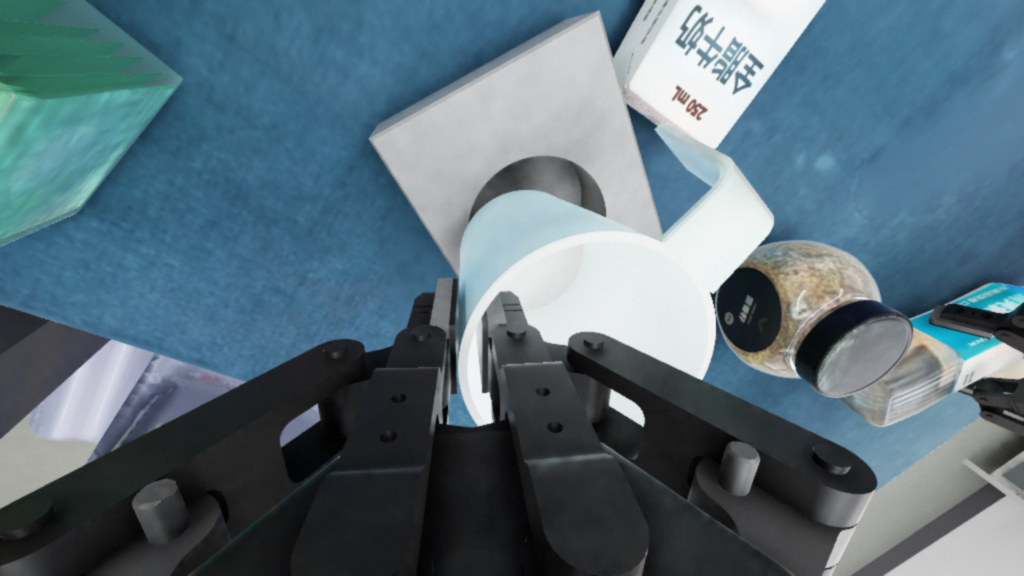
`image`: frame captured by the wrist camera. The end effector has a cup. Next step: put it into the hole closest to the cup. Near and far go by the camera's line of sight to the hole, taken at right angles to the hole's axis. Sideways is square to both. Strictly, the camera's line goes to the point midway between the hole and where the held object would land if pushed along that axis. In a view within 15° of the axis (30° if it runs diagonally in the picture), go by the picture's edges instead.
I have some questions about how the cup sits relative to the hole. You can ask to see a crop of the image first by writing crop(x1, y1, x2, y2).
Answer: crop(300, 70, 650, 420)
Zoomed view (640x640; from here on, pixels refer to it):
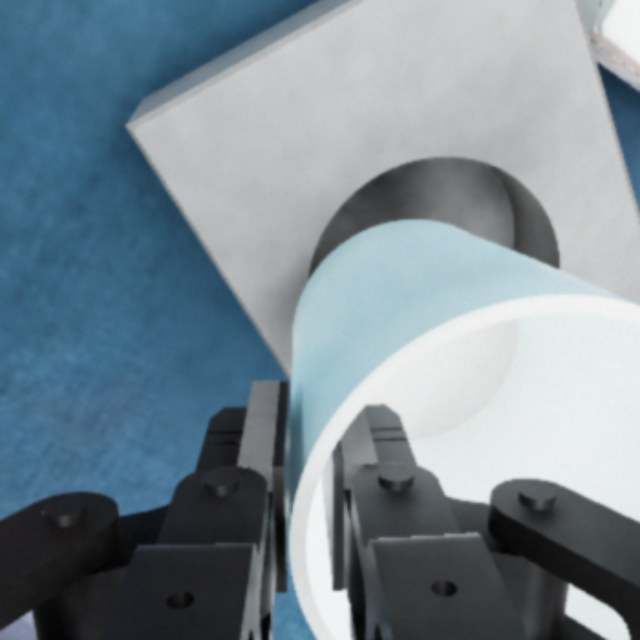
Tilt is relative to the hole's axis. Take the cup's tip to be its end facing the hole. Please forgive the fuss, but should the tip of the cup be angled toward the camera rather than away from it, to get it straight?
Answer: Yes
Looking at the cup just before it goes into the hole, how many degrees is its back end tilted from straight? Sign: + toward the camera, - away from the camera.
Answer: +6°
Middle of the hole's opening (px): [437, 290]
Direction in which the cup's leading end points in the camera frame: [-0.17, -0.38, 0.91]
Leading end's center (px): [409, 337]
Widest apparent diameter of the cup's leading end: 234 px
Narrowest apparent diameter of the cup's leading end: 217 px
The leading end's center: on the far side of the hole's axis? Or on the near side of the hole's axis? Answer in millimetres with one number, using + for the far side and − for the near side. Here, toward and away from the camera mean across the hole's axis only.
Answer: 5.2
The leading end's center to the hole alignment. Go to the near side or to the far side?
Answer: Near side
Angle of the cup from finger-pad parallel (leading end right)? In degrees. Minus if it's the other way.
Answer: -3
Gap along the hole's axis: 6.3 mm
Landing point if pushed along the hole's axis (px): [405, 328]
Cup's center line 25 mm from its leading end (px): [429, 367]
